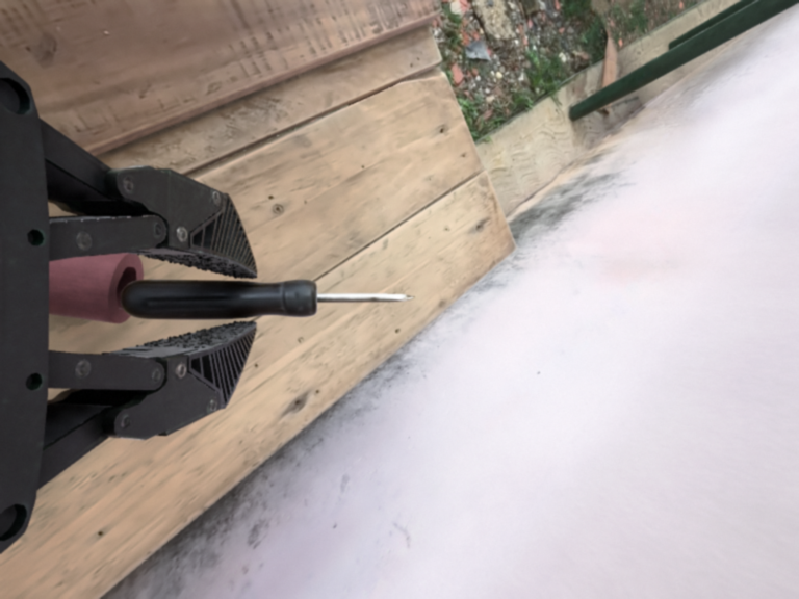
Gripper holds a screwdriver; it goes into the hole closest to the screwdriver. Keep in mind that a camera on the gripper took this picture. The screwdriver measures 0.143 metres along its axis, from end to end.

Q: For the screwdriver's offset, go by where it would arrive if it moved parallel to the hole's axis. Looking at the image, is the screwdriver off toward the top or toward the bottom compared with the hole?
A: It's off toward the bottom of the image.
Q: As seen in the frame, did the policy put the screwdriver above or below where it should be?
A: Below
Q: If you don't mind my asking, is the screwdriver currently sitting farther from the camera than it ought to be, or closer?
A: closer
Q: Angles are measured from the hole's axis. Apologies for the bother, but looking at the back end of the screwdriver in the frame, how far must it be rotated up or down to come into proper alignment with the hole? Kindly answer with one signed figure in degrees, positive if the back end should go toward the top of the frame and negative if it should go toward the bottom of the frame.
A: -10°
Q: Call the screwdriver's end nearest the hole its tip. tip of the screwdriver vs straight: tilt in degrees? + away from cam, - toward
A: +3°
